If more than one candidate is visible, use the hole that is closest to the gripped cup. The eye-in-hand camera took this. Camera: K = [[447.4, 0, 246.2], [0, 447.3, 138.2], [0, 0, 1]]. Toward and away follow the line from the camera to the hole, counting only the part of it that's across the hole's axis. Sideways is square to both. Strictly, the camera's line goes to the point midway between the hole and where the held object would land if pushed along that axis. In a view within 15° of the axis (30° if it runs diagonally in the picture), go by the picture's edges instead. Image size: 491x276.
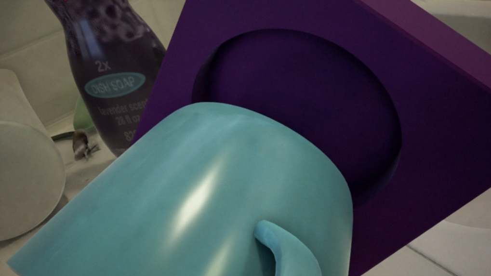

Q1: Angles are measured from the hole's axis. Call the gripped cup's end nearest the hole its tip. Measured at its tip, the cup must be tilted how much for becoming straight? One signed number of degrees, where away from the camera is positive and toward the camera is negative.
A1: +23°

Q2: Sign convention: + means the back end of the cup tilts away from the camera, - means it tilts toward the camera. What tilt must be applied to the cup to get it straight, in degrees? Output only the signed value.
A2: -23

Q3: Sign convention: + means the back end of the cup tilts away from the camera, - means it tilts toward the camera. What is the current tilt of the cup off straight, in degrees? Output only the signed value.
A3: +23

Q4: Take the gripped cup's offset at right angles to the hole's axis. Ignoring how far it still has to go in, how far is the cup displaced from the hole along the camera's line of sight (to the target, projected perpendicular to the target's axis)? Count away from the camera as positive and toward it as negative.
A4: +2.9 mm

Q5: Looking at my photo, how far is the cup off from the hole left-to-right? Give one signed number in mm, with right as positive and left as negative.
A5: -2.8 mm
